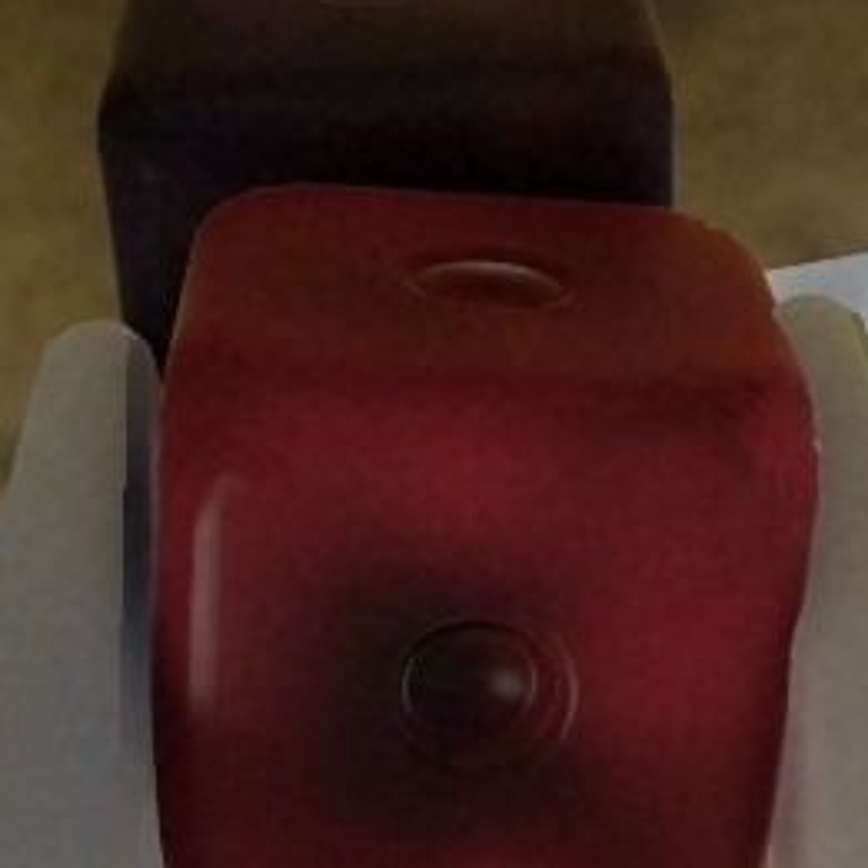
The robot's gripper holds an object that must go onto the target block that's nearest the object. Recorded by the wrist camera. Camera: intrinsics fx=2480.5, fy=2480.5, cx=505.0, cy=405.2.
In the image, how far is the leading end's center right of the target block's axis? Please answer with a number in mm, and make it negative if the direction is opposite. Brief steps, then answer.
Leading end at [458, 433], target block at [397, 347]
Gap along the axis ≈ 4.3 mm
Pushed straight on, it lands at [457, 398]
Its miss has a component of 58.8 px right
Scale that way ≈ 15.76 px/mm
Offset = 58.8 / 15.76 = 3.7 mm
Answer: +3.7
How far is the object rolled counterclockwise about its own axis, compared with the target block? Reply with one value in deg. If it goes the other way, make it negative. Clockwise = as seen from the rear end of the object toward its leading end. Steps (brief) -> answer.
Across its leading end, its midline runs from [198, 417] to [714, 448]
Matched to the target block, that would run from [199, 449] to [716, 417]
So it's rolled about 8° clockwise
Answer: -8
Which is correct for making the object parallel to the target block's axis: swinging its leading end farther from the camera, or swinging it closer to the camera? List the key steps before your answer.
Leading end at [458, 433]
30 mm back along its center line: [473, 668]
If it were straight, that would be at [470, 731]
The difference has a component of 59.7 px closer to the camera
At about 15.52 px/mm, that's 59.7 / 15.52 = 3.8 mm
Its rear end leans asin(3.8 / 30) = 7° that way, so its leading end points farther from the camera
Answer: closer
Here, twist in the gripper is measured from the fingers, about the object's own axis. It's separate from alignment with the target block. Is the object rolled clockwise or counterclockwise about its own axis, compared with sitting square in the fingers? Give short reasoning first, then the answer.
Across its leading end, its midline runs from [198, 417] to [714, 448]
Square in the fingers, that would run from [199, 443] to [716, 423]
So it's rolled about 6° clockwise
Answer: clockwise
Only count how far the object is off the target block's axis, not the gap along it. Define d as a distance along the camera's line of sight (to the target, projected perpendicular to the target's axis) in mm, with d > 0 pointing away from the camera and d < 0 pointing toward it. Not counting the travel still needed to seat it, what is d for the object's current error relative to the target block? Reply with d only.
3.8
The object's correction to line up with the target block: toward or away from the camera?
Toward
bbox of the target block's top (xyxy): [97, 85, 665, 582]
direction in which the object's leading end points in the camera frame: [-0.04, -0.39, 0.92]
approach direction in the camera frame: [-0.04, -0.51, 0.86]
